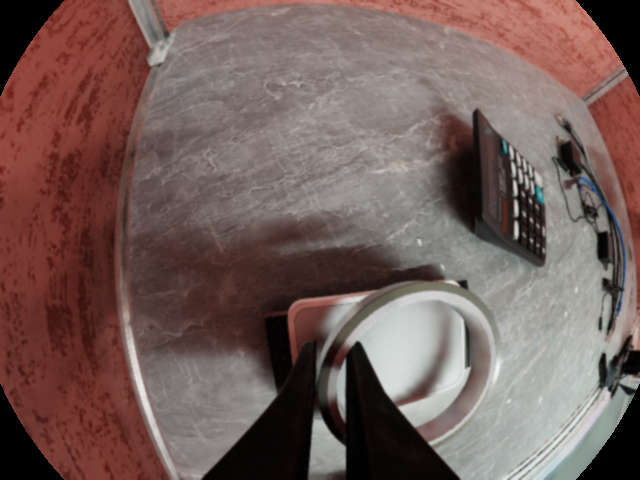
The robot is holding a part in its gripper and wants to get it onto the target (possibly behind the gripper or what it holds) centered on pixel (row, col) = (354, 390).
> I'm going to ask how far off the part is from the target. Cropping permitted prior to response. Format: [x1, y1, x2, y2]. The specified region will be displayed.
[250, 190, 540, 480]
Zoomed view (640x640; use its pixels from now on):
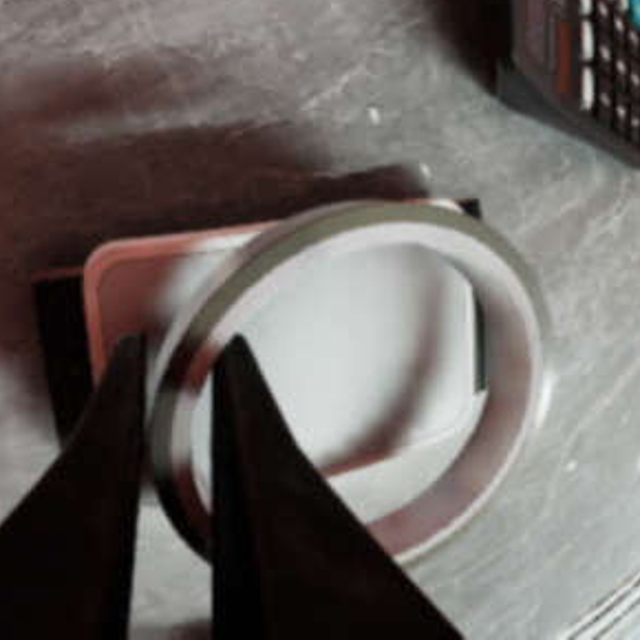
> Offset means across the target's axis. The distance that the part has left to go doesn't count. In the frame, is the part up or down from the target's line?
It's down from the line in the frame.
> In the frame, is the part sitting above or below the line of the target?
Below
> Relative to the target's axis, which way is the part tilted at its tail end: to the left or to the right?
Left
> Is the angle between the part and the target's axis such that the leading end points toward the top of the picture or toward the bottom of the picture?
Up
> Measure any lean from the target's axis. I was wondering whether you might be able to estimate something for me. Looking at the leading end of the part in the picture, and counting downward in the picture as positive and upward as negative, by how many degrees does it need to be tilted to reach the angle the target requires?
+2°
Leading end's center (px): (353, 399)
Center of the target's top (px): (310, 363)
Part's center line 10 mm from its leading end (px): (369, 415)
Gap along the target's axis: 13 mm
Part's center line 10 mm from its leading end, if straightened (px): (374, 413)
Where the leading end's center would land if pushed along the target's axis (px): (331, 383)
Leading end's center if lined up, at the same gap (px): (331, 378)
